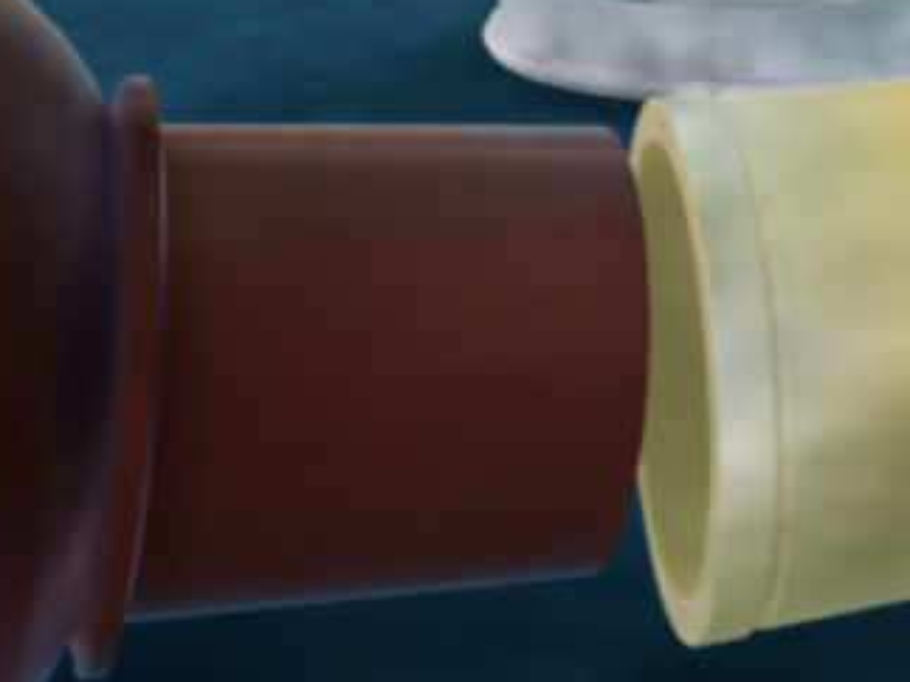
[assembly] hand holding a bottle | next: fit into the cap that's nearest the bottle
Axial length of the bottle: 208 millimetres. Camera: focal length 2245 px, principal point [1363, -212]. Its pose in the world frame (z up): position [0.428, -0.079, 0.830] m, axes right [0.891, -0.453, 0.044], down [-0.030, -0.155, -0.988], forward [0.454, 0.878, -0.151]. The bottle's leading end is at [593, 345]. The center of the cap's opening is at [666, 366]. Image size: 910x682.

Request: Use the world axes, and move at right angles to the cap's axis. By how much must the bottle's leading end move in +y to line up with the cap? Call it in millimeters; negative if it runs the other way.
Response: 0
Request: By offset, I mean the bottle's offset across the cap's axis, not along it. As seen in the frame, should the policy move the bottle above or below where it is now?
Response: Below
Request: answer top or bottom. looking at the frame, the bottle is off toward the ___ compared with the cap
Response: top
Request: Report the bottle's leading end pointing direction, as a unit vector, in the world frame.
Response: [0.99, 0.08, -0.12]
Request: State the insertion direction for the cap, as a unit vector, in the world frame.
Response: [1.00, 0.00, 0.00]
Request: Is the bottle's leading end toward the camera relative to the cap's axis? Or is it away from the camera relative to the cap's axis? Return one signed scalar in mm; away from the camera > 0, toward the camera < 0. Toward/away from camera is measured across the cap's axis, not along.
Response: 0
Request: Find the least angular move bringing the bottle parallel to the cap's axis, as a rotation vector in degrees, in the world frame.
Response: [0, -7, -5]
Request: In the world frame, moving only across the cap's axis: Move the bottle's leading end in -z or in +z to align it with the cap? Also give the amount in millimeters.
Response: -z, 2 mm
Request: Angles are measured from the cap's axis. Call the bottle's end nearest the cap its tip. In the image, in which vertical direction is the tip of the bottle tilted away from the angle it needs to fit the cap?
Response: Down
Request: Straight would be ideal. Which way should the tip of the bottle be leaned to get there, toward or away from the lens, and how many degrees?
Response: Toward the lens, 7°
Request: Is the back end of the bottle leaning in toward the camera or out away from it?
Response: toward
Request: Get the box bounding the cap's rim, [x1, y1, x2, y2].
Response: [629, 141, 710, 599]
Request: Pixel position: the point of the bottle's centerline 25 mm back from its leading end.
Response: [94, 374]
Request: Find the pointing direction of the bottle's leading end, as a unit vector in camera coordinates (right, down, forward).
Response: [0.84, 0.08, 0.54]
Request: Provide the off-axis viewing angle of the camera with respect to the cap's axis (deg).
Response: 81°
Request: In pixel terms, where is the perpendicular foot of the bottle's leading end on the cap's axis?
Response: [594, 376]
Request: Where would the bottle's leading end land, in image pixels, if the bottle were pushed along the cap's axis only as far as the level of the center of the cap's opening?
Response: [665, 335]
